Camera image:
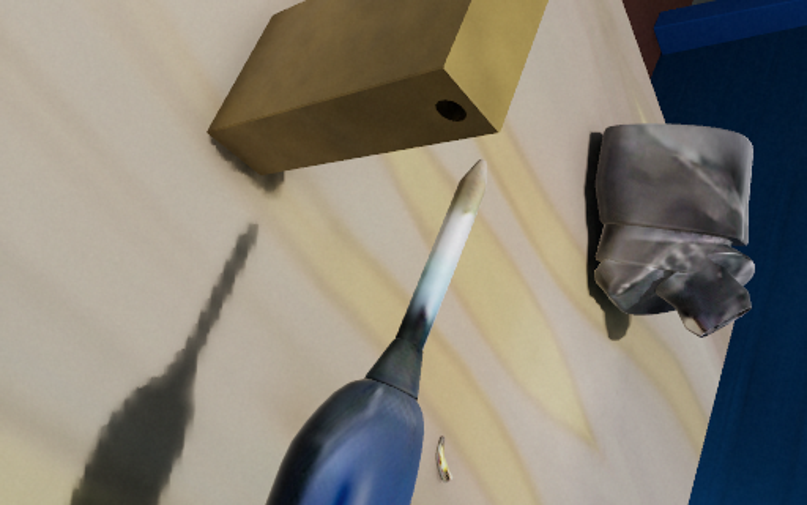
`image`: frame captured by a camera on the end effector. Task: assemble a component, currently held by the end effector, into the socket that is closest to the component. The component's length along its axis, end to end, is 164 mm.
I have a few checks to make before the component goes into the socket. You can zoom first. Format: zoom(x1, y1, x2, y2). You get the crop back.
zoom(390, 50, 620, 280)
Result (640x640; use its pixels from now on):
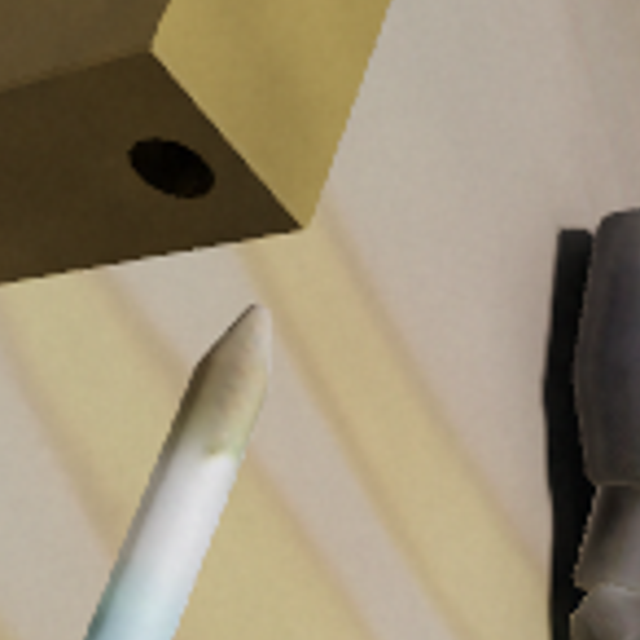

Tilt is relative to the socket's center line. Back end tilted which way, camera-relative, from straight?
Away from the camera.

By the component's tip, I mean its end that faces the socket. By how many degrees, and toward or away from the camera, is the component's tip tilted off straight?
3 degrees, toward the camera.

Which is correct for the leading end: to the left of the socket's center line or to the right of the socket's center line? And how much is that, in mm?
right, 9.8 mm

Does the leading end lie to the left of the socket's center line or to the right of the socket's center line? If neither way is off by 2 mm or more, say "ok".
right

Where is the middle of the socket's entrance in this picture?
(171, 168)

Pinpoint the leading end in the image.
(259, 307)

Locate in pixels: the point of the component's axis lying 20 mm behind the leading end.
(169, 548)

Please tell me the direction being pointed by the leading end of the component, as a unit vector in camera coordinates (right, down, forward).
[0.35, -0.88, 0.33]

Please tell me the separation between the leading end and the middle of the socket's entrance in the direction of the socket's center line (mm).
8.3 mm

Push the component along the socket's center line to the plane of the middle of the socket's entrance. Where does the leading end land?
(293, 216)
